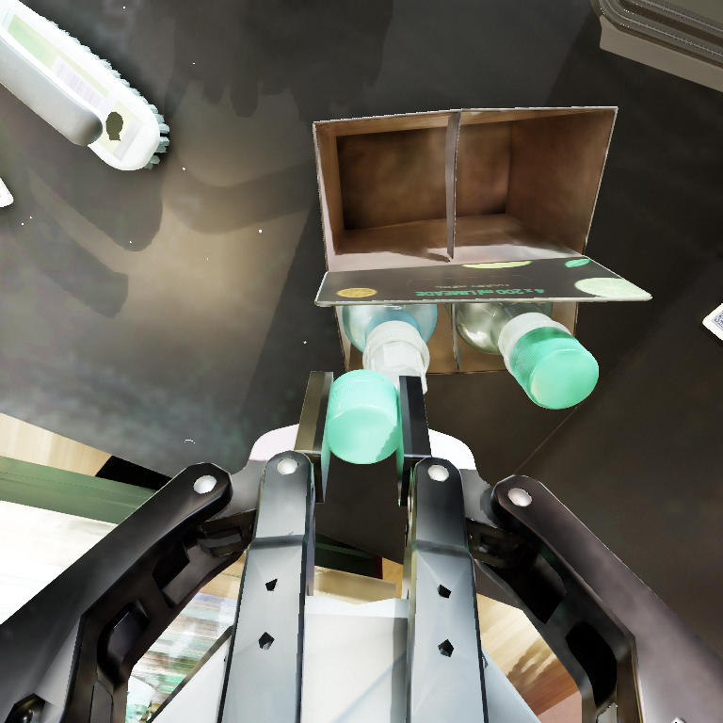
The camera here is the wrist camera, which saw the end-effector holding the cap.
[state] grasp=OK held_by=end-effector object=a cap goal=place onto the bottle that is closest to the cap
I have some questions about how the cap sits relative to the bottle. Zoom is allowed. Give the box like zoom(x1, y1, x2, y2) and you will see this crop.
zoom(270, 270, 470, 470)
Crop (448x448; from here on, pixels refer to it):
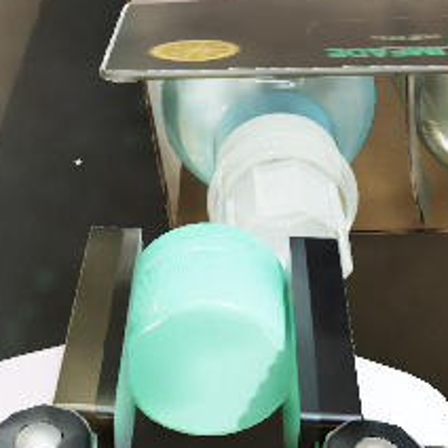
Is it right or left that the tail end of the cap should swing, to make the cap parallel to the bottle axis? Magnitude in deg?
1° right
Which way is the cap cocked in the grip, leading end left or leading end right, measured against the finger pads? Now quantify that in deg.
1° left
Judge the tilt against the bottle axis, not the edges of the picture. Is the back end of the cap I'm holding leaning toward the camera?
No.
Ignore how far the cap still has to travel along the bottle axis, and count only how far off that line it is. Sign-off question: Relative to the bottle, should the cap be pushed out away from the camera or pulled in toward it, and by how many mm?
In toward the camera, 1.9 mm
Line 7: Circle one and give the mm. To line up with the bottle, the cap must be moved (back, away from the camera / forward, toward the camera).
Forward, toward the camera, 1.9 mm
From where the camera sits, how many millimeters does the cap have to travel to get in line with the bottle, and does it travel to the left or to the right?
13.2 mm, to the right
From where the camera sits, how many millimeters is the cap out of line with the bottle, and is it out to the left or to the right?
13.2 mm, to the left
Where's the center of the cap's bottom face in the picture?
(208, 288)
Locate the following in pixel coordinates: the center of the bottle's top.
(290, 258)
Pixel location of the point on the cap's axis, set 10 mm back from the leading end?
(208, 329)
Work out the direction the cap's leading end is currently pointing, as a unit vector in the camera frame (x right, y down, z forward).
[0.01, -0.52, 0.86]
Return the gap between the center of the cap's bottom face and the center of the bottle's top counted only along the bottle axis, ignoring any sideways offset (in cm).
0.46
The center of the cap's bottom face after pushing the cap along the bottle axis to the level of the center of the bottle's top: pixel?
(208, 273)
